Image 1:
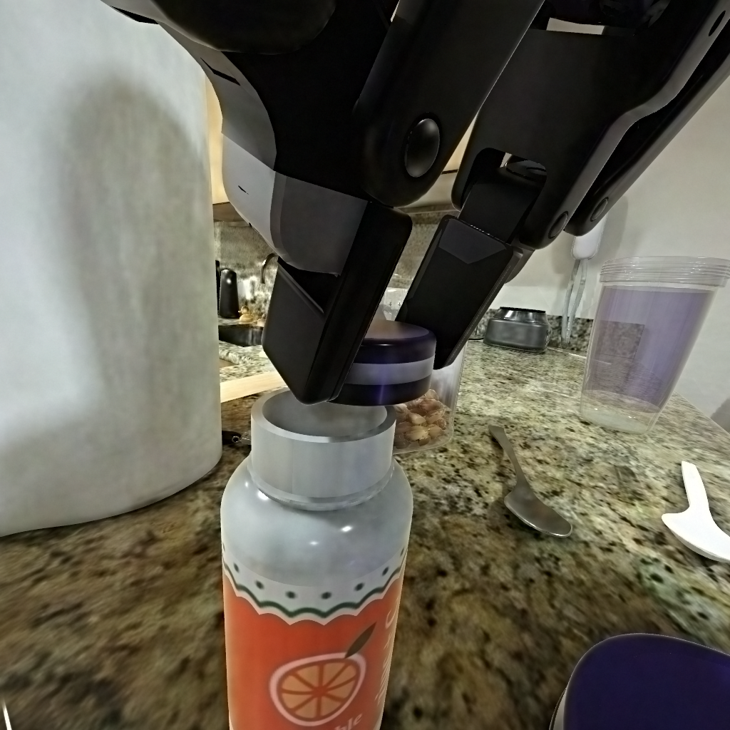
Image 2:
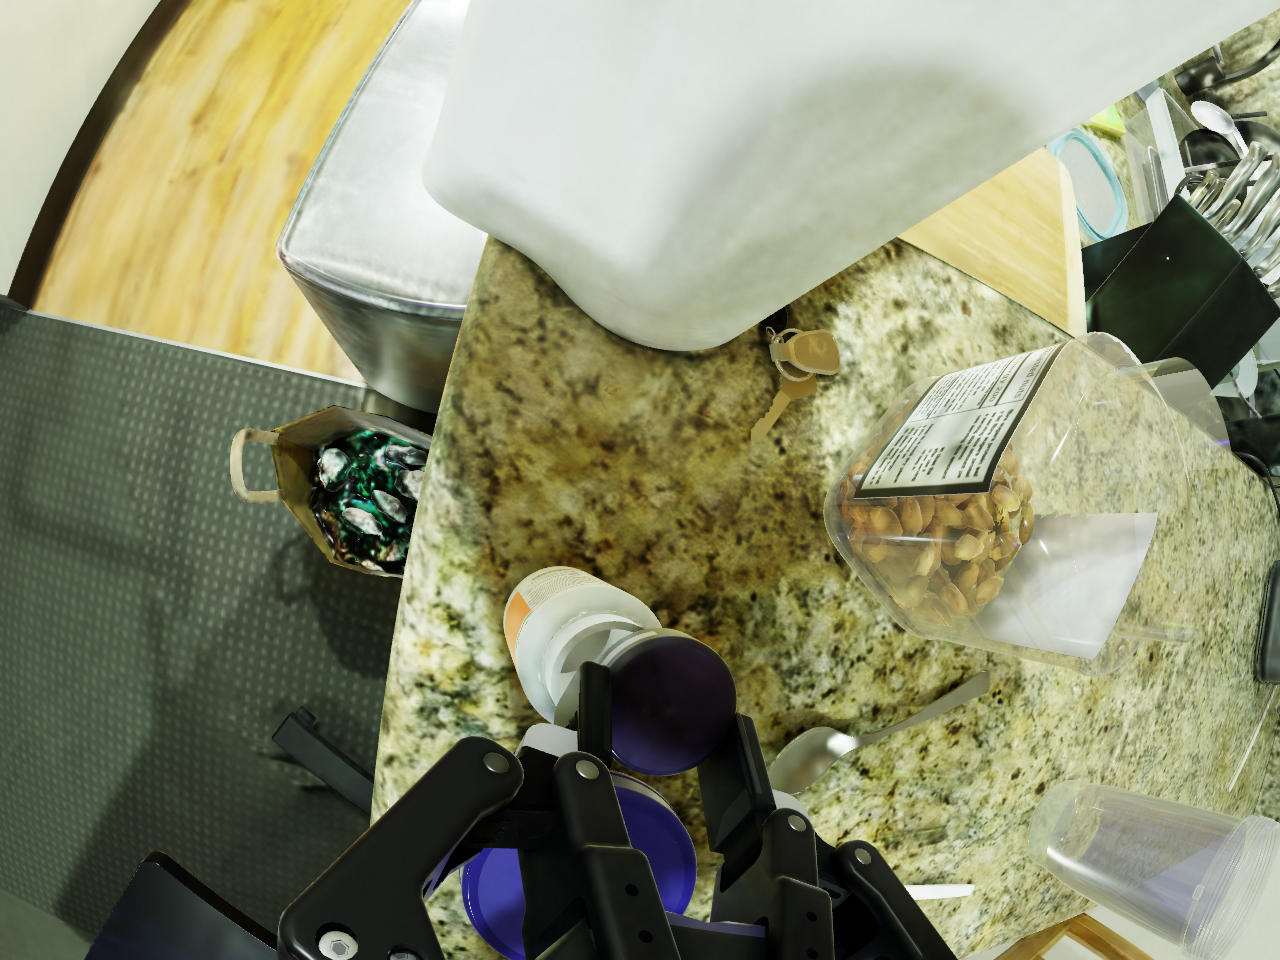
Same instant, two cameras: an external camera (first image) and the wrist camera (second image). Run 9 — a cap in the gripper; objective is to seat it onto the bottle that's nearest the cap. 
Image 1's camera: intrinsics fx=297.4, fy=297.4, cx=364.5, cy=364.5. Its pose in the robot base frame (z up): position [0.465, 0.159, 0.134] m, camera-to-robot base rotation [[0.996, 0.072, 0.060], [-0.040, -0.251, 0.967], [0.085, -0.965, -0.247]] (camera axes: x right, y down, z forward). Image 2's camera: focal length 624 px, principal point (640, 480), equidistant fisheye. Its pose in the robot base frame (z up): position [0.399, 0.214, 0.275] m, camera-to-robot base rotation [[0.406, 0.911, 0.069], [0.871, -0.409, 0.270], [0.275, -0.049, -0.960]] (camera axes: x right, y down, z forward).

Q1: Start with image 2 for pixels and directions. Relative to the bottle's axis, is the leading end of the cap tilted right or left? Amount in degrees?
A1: 2 degrees right

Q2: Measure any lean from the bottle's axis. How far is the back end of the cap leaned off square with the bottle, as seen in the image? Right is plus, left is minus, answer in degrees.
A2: -2°

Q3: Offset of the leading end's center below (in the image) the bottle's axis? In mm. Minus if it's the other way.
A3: 3.4

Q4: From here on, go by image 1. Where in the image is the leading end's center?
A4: (357, 378)

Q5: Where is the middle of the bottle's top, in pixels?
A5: (326, 407)

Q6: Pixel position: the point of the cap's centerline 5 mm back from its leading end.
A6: (358, 360)

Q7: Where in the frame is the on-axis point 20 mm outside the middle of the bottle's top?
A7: (330, 328)

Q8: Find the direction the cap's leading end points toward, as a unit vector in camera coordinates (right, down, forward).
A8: [-0.07, 0.96, 0.27]

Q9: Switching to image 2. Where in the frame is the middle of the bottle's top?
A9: (612, 681)

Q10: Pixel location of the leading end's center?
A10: (654, 695)

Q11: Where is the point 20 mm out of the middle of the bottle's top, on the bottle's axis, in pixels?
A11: (630, 701)

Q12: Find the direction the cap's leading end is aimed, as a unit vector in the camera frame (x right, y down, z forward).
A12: [-0.25, 0.05, 0.97]

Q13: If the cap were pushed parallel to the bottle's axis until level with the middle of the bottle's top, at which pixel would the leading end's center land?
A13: (648, 689)

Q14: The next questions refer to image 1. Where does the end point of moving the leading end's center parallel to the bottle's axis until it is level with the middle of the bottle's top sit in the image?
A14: (355, 397)
